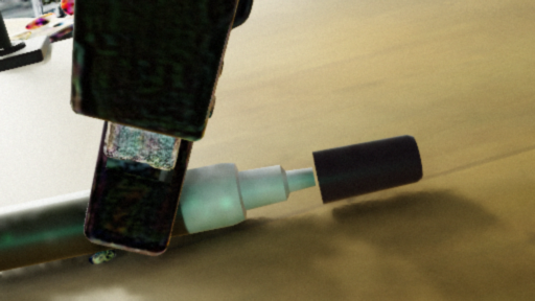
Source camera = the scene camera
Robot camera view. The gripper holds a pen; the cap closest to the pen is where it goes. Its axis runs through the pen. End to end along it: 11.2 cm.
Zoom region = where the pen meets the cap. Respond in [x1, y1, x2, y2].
[210, 110, 340, 240]
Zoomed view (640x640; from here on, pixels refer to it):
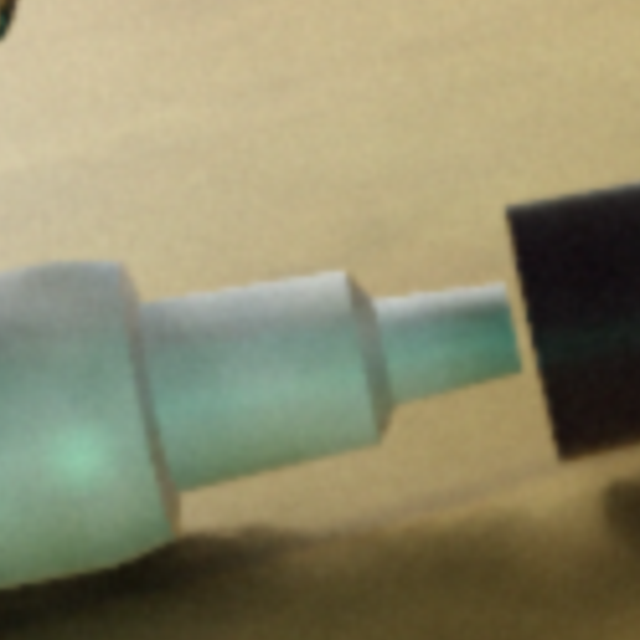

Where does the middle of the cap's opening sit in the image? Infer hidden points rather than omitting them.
(532, 335)

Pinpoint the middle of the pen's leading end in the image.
(513, 328)

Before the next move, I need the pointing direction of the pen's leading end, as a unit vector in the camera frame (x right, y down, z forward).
[0.98, -0.20, -0.03]

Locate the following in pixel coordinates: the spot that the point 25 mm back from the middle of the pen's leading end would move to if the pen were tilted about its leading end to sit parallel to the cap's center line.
(67, 420)

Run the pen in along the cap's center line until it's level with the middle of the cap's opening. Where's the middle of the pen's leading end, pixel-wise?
(529, 324)

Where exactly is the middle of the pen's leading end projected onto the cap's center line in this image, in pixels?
(515, 338)

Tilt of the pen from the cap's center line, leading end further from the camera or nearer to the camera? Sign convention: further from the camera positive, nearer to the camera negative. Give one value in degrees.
1
